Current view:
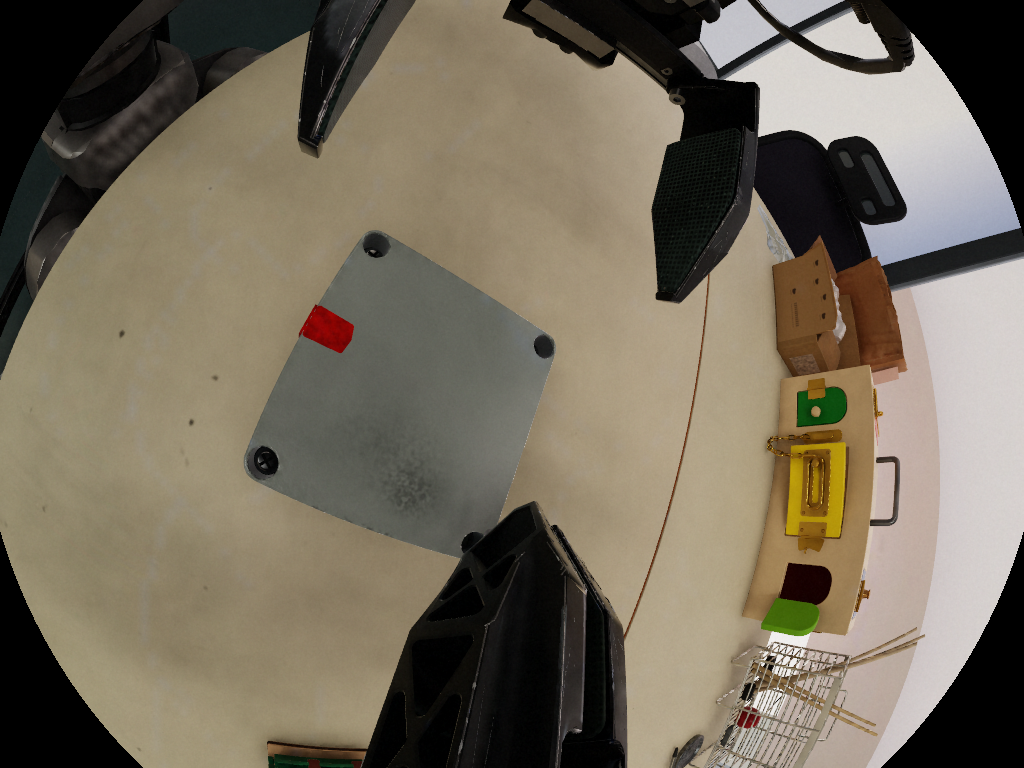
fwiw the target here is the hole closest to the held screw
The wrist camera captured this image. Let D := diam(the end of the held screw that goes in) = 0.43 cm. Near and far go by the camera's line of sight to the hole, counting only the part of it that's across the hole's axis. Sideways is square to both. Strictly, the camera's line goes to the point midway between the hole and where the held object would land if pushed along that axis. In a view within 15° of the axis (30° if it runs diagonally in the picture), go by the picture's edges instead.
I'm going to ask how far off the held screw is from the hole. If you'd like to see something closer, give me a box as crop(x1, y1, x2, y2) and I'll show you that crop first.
crop(440, 480, 540, 580)
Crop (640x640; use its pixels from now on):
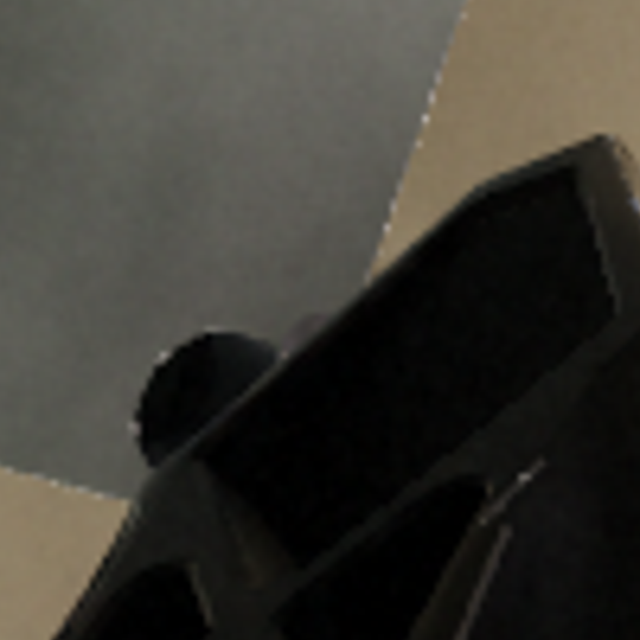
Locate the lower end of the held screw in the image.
(311, 356)
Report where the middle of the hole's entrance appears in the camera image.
(221, 417)
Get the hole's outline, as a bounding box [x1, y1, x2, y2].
[139, 332, 300, 500]
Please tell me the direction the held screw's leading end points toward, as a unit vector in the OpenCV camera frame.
[-0.56, 0.18, 0.81]
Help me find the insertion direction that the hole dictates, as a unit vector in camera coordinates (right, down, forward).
[-0.51, 0.13, 0.85]
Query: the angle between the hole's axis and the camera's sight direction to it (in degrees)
29 degrees
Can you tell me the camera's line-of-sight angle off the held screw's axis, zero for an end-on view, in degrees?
32 degrees
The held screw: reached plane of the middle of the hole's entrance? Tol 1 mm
No
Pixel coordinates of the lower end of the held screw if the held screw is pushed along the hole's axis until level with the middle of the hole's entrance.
(220, 310)
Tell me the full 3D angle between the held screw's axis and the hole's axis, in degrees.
5 degrees
